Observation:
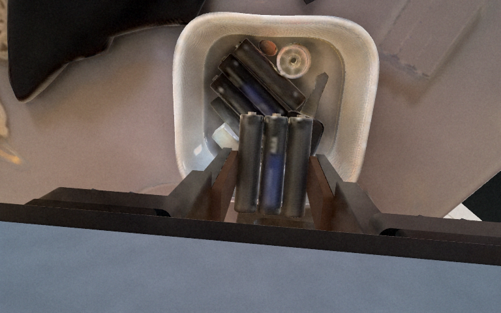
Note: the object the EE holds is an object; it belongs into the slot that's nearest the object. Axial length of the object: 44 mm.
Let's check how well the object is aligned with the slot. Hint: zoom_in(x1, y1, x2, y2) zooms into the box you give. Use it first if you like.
zoom_in(160, 70, 380, 290)
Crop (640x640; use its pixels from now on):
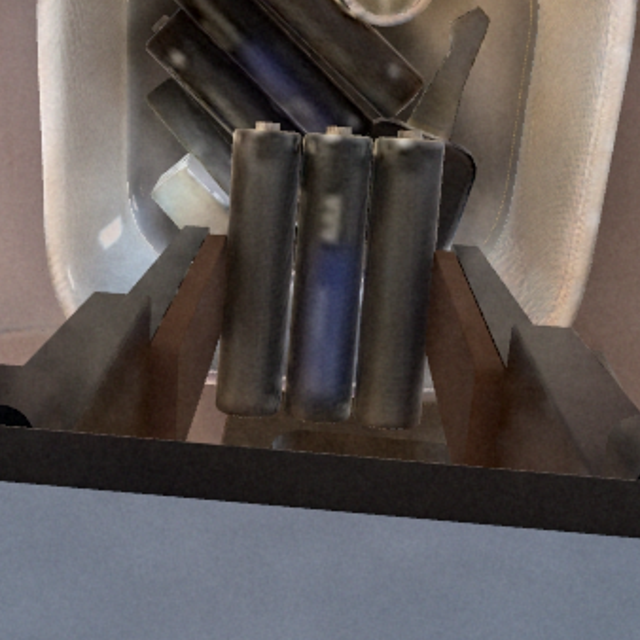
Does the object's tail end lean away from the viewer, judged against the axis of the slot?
Yes
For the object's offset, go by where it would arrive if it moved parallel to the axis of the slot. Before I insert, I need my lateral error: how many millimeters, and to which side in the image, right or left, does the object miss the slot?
9 mm, left
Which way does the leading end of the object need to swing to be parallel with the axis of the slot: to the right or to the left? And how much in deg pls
Left, 1 deg
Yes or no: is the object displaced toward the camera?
Yes
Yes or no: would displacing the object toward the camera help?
No
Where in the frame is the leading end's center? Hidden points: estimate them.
(316,416)
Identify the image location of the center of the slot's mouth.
(371,453)
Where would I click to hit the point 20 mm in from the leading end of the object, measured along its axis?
(326,288)
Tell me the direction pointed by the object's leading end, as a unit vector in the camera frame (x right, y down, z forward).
[-0.07, 0.99, 0.13]
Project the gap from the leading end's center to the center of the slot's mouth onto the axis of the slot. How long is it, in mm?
11 mm
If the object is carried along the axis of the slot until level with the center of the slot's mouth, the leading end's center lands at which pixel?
(311,478)
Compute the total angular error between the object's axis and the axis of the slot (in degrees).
14 deg
